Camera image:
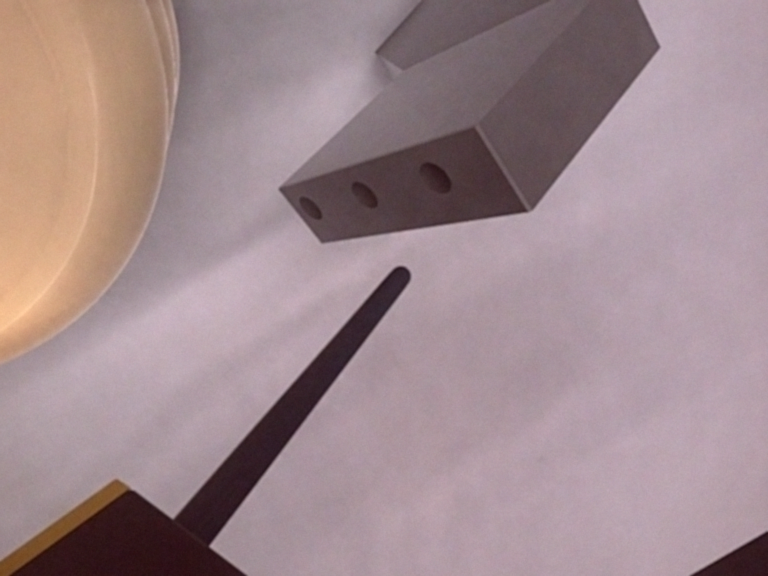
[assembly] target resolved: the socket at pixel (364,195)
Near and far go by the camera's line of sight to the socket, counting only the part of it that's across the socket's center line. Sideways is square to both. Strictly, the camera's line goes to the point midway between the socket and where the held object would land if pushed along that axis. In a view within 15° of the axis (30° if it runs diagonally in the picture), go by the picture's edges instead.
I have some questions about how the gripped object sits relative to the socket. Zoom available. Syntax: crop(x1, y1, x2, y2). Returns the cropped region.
crop(280, 120, 530, 370)
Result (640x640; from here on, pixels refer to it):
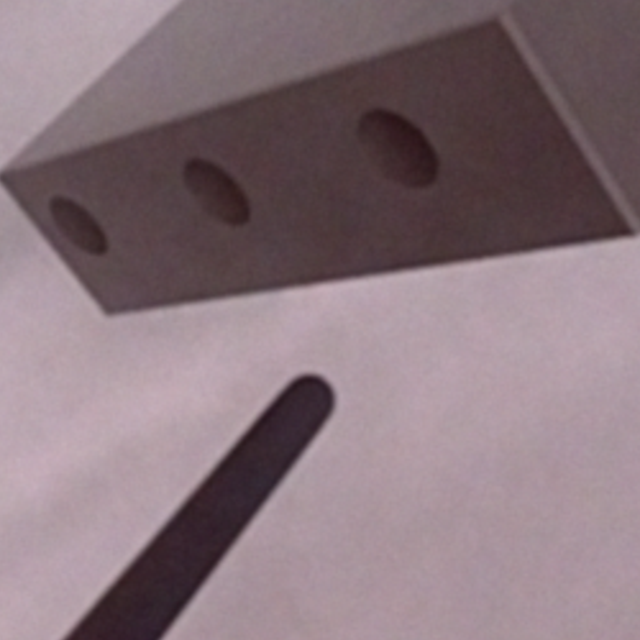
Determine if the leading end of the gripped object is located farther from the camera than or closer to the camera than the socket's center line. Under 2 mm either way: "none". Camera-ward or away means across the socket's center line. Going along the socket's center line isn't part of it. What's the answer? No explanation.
Farther
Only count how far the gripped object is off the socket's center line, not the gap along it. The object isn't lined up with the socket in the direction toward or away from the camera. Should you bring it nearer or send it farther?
Nearer
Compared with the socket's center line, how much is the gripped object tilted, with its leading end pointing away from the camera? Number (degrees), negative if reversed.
6.8
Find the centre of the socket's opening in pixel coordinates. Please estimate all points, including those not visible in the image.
(216, 192)
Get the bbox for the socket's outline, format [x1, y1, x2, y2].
[182, 158, 251, 226]
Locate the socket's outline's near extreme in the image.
(229, 174)
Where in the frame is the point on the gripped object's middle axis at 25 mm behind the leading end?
(144, 602)
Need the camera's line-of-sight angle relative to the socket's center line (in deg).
59.7 deg
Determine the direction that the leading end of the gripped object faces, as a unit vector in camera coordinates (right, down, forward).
[0.54, -0.65, 0.54]
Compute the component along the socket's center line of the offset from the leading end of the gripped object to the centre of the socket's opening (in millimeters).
0.6 mm
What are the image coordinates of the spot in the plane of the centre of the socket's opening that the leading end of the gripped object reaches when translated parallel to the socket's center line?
(326, 379)
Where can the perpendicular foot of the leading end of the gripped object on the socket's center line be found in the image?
(212, 197)
